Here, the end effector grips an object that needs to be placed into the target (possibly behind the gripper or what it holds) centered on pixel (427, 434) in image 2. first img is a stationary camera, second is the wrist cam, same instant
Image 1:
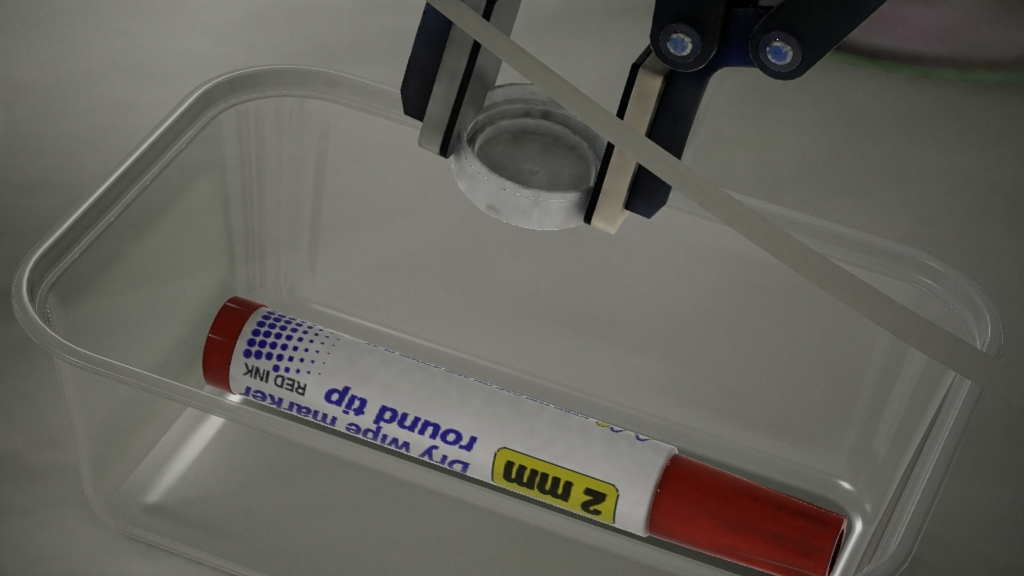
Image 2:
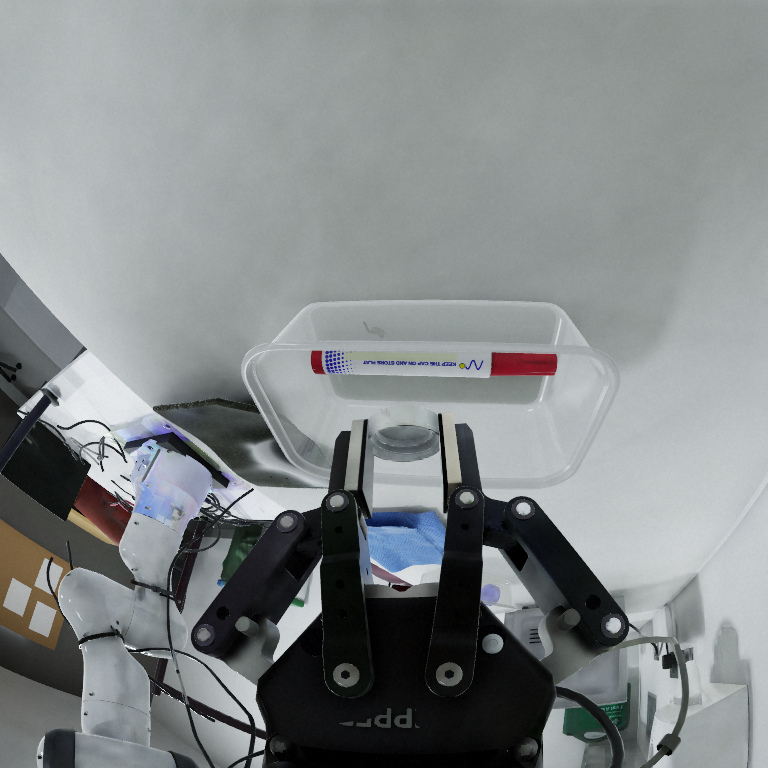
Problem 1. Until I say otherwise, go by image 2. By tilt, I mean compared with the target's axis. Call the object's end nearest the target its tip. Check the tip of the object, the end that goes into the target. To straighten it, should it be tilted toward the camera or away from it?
Away from it

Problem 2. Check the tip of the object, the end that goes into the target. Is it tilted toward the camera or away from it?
Toward the camera

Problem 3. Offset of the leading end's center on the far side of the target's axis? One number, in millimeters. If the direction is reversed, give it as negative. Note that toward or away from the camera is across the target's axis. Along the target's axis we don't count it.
-22.1
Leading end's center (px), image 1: [531, 174]
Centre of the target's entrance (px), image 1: [519, 299]
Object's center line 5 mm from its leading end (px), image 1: [536, 155]
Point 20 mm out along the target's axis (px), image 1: [532, 212]
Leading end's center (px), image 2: [404, 424]
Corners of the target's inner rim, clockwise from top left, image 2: [232, 351], [627, 357], [563, 487], [300, 475]
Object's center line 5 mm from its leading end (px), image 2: [404, 435]
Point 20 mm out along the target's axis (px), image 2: [423, 469]
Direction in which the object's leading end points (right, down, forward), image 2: [0.01, -0.79, 0.61]
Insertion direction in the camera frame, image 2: [0.14, -0.74, 0.66]
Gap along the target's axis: 12.0 mm
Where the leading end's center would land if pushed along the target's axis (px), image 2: [406, 403]
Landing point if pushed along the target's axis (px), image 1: [524, 225]
